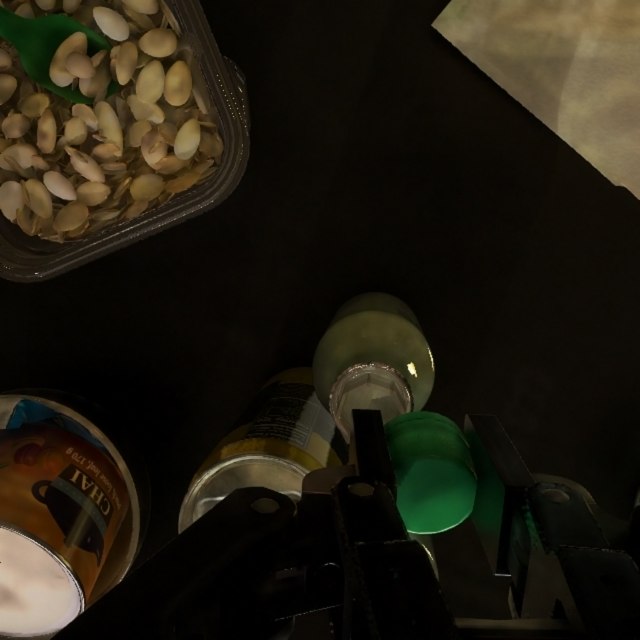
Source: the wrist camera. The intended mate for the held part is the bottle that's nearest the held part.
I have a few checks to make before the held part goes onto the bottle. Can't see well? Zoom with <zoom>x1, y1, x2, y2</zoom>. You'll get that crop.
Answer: <zoom>260, 330, 530, 600</zoom>
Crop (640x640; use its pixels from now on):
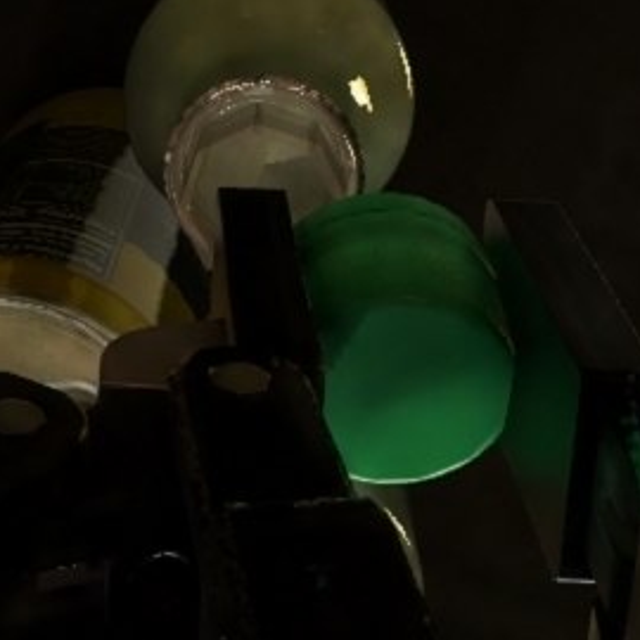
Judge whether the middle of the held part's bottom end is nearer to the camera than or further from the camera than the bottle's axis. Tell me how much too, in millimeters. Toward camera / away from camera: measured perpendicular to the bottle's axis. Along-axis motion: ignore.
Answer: 4.2 mm further
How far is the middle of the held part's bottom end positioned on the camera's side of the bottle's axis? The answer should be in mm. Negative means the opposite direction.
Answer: -4.2
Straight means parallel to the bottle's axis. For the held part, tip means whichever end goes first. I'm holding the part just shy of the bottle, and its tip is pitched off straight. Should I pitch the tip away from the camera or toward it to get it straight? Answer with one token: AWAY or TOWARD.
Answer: AWAY
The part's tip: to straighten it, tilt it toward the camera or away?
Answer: Away, by 19°.
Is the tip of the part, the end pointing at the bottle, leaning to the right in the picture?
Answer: No
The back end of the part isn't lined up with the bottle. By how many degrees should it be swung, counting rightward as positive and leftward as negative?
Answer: -3°
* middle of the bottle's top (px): (261, 207)
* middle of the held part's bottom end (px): (375, 285)
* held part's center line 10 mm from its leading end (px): (387, 343)
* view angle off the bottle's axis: 16°
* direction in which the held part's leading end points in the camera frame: [0.01, -0.44, 0.90]
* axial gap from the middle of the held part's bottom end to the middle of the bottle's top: 19.0 mm
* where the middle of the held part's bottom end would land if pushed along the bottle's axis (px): (366, 236)
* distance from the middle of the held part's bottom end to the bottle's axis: 13.3 mm
